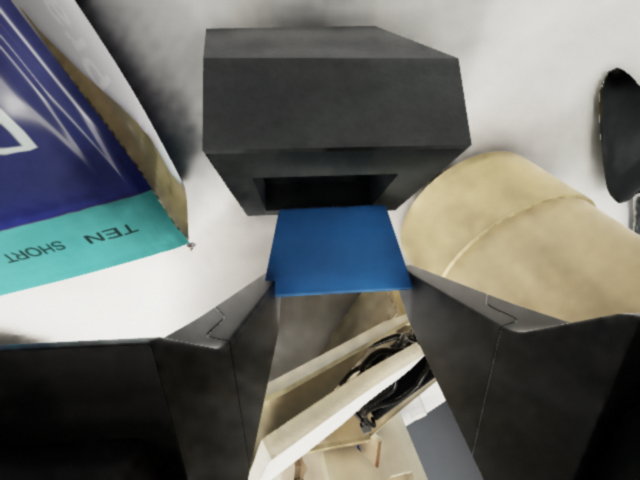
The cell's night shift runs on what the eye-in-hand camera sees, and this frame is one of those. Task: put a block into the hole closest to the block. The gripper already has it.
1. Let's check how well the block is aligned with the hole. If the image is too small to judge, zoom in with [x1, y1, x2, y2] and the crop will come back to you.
[140, 70, 450, 380]
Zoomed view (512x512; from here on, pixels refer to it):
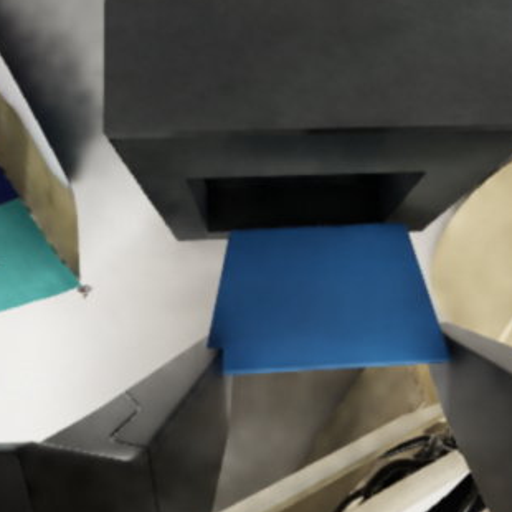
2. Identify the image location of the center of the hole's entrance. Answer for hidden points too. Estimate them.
(301, 206)
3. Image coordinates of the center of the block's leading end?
(313, 242)
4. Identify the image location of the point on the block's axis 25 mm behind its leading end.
(319, 350)
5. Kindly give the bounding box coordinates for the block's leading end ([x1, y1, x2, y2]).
[227, 221, 407, 259]
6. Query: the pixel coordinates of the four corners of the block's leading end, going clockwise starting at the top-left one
(227, 228), (407, 221), (376, 253), (240, 259)
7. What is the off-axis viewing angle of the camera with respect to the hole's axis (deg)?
71.8 deg
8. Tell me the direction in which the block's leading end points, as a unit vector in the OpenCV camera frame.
[-0.05, -0.99, 0.14]
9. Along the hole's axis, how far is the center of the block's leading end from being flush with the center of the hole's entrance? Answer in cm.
0.43 cm
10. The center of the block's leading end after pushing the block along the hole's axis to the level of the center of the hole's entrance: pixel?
(311, 225)
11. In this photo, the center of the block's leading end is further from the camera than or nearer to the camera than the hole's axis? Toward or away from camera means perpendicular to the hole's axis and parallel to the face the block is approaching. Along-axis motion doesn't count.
Further
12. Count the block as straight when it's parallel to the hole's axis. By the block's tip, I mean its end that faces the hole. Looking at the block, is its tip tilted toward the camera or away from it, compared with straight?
toward
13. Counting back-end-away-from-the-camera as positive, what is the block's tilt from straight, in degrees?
1.6 degrees
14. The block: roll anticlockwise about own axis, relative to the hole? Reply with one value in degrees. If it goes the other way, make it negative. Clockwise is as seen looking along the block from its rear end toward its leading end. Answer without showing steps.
2.0
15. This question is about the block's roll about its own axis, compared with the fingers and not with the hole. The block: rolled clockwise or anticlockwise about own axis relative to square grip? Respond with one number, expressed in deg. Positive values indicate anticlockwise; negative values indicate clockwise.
-0.4
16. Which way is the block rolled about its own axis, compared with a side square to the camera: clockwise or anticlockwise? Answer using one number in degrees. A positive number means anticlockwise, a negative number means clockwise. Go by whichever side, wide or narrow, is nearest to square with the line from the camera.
-4.6
